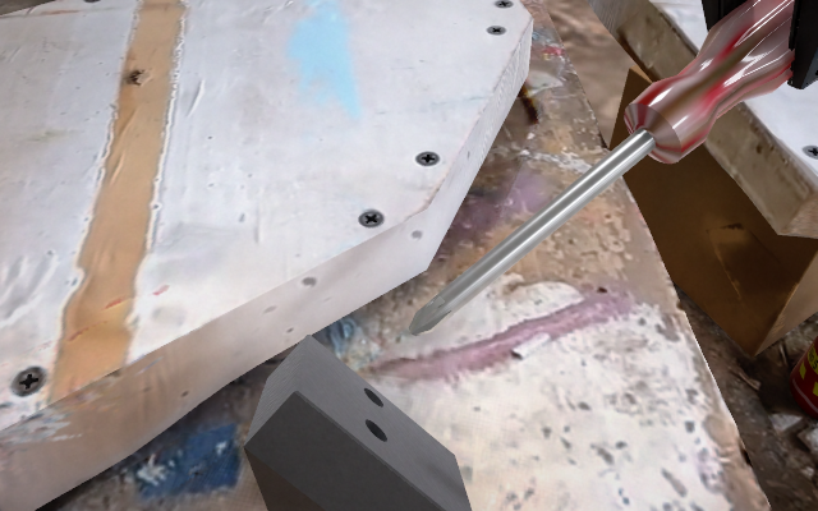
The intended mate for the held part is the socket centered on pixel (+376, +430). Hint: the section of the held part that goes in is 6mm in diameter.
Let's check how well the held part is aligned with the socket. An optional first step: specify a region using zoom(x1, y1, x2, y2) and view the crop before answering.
zoom(250, 200, 510, 460)
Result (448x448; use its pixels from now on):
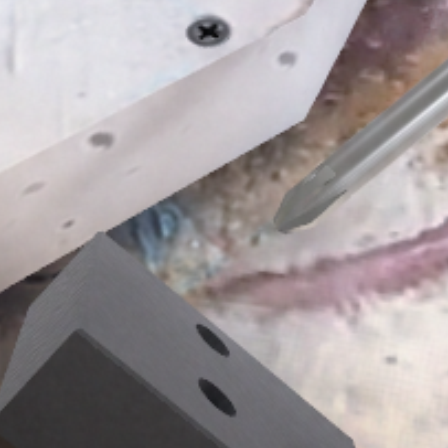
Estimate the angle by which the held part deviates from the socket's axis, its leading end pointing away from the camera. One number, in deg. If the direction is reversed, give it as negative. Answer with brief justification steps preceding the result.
If it were straight, the held part would be seen about 81° from end-on
It's seen about 93° from end-on
Its rear end leans 93 - 81 = 12° away from the camera, so its leading end points toward the camera
So: -12
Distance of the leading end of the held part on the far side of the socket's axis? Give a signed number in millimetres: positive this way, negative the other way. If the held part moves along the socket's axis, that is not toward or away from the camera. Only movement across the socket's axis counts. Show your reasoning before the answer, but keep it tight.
Leading end at (277, 228), socket at (217, 397)
Gap along the axis ≈ 20.4 mm
Pushed straight in, it lands at (172, 341)
Its miss has a component of 8.8 px away from the camera
Scale that way ≈ 2.31 px/mm
Offset = 8.8 / 2.31 = 3.8 mm
So: +3.8
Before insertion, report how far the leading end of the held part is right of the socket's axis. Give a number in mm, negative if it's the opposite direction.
-9.0
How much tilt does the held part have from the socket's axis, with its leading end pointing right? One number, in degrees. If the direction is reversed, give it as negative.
-7
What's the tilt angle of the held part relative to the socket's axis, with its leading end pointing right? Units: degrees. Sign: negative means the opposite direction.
-7
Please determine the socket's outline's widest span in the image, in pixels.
53 px
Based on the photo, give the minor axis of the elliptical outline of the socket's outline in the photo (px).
15 px
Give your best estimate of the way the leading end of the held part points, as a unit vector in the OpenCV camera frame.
[-0.77, 0.62, -0.12]
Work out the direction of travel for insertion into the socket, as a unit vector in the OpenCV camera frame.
[-0.67, 0.73, 0.08]
